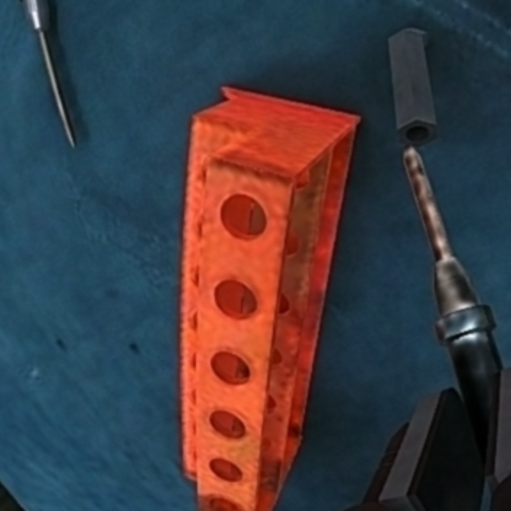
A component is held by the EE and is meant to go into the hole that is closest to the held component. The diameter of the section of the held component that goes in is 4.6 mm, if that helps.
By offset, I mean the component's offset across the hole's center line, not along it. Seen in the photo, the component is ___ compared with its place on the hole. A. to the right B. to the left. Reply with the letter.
B
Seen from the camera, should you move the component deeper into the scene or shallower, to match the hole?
Deeper
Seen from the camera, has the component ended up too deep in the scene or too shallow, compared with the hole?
Too shallow
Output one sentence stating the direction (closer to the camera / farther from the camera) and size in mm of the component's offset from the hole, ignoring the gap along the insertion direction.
The component is 1 mm closer to the camera.
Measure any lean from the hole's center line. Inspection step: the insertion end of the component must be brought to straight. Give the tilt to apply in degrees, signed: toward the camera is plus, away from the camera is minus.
-5.0°
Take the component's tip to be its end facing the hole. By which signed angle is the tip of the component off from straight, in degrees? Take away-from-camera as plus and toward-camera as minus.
-5.0°
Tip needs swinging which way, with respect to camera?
Away from the camera.
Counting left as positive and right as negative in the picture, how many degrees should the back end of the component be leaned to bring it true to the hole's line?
9.9°
